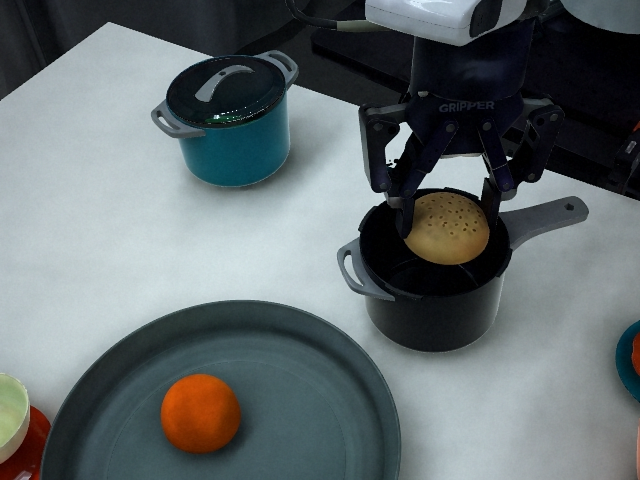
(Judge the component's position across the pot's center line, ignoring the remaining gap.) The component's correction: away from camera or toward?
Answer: Toward the camera.
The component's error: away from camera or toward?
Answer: Away from the camera.
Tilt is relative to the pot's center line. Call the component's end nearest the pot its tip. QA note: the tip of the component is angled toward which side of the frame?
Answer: Left
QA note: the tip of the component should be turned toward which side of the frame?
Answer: Right
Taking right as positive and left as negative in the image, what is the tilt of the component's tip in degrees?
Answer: -5°
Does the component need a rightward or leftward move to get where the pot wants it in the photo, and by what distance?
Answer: Leftward, 8 mm
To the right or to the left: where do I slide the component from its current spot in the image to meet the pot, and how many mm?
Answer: To the left, 8 mm
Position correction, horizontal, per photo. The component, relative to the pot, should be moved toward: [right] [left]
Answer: Left
